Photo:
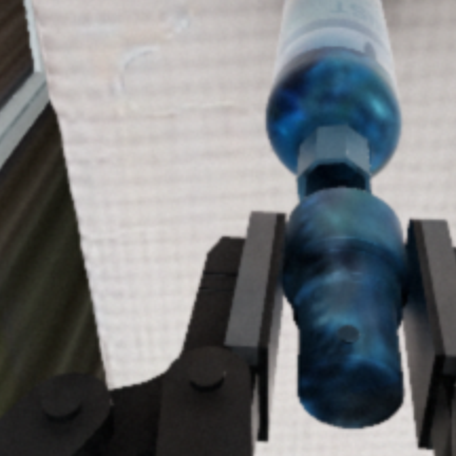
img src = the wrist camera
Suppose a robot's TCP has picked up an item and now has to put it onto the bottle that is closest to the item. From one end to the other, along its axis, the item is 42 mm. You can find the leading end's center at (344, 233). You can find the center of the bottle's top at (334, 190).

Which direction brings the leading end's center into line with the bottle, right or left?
left
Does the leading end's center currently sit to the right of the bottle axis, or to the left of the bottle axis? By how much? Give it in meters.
0.0022 m right
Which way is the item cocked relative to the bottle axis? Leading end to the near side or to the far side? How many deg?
1° to the near side
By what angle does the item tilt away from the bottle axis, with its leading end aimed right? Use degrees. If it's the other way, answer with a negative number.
1
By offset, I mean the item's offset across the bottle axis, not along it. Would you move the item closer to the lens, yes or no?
No
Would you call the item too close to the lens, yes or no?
Yes
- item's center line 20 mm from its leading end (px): (344, 300)
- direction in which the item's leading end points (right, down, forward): [0.03, -0.54, 0.84]
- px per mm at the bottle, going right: 4.2
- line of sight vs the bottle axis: 33°
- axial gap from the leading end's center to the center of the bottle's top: 0.0239 m
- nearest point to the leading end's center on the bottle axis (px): (334, 252)
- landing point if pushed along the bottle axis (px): (343, 172)
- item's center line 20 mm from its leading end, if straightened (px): (345, 298)
